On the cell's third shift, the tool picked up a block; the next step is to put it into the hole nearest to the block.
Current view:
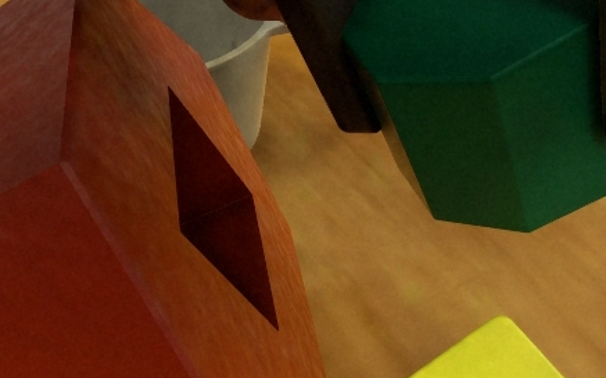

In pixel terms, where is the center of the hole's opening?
(223, 209)
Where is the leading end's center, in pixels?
(388, 132)
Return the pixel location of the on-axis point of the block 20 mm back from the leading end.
(503, 68)
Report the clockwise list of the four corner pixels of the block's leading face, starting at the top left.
(332, 25), (379, 85), (438, 226), (395, 164)
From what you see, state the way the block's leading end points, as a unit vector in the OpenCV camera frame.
[-0.83, 0.48, 0.28]
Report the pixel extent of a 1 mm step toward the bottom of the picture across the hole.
5.0
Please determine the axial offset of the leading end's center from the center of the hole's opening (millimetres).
34
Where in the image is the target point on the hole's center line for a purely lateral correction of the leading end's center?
(390, 135)
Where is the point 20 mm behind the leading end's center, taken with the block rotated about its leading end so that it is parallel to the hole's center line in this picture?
(511, 77)
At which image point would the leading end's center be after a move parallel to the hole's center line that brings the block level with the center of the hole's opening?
(217, 207)
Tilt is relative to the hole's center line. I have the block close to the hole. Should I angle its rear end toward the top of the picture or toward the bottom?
Bottom
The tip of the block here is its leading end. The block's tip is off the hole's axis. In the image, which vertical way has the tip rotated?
Down
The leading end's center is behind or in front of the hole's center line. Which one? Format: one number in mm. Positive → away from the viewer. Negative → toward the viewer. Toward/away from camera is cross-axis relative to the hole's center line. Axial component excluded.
-3
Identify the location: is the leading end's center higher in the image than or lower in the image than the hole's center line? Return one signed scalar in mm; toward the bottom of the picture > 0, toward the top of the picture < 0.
-1
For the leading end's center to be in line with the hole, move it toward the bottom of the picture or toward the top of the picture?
down
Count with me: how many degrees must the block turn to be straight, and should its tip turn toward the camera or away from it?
6 degrees, away from the camera.
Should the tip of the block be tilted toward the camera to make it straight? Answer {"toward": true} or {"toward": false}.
{"toward": false}
